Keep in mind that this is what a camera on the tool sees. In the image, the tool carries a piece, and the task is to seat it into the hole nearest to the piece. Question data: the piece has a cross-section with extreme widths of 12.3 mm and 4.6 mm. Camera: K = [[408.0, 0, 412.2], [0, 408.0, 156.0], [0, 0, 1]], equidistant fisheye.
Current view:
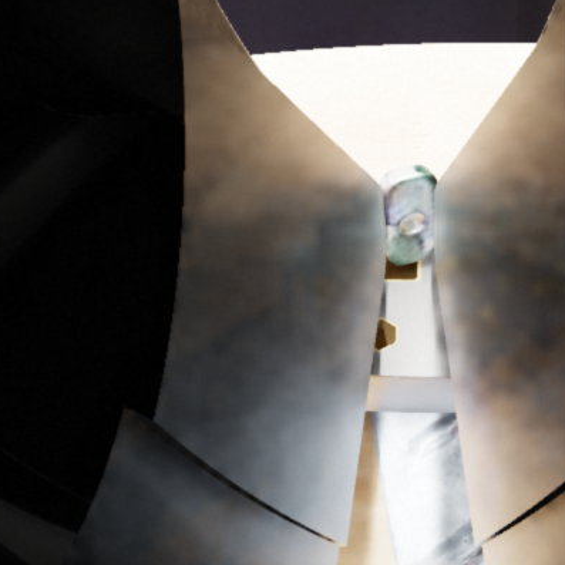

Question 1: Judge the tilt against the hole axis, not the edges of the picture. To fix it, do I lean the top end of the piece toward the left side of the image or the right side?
Left side

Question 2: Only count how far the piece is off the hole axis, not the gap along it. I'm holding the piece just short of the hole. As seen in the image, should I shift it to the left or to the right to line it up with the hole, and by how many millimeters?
To the left, 6.3 mm

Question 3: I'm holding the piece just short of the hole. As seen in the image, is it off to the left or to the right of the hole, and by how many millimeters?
To the right, 6.3 mm

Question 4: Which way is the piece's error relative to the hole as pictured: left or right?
Right

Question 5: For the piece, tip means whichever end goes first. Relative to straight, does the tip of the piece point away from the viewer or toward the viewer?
toward

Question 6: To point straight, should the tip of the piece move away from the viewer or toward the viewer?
away

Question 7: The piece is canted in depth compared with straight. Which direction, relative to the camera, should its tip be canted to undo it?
Away from the camera

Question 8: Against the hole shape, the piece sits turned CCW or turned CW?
CCW
